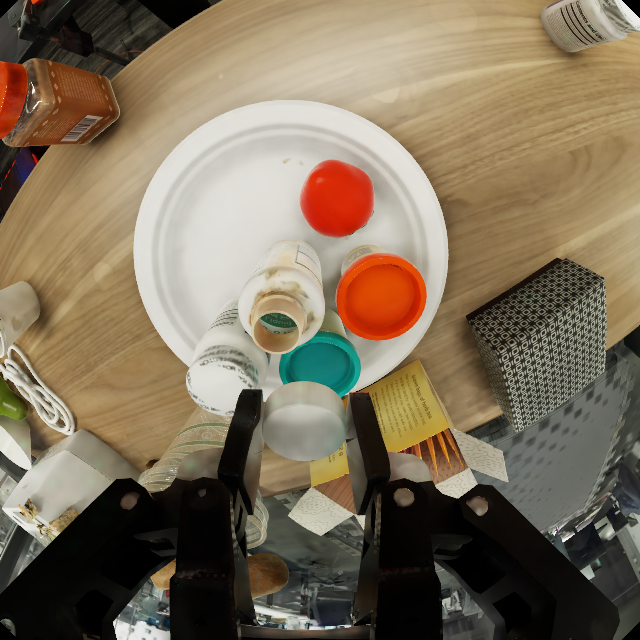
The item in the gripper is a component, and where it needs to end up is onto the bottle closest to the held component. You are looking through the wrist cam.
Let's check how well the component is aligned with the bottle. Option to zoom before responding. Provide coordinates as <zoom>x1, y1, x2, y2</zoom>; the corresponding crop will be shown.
<zoom>170, 280, 370, 480</zoom>
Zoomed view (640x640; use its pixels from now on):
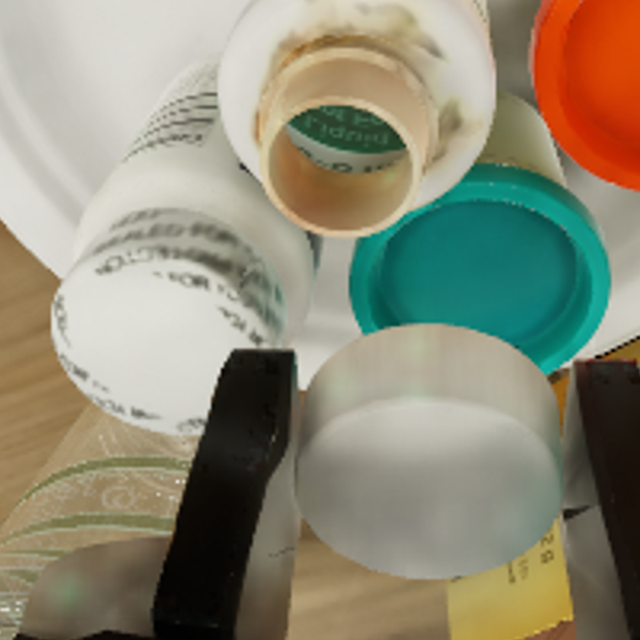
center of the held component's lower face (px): (430, 422)
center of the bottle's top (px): (339, 171)
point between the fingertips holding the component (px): (429, 413)
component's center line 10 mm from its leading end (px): (428, 491)
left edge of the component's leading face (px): (302, 406)
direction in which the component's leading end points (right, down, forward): [-0.02, -0.43, 0.90]
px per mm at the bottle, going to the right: 7.7
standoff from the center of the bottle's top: 35.0 mm
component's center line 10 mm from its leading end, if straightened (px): (428, 492)
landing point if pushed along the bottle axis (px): (437, 240)
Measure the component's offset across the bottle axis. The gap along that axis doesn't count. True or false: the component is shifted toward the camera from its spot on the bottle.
False
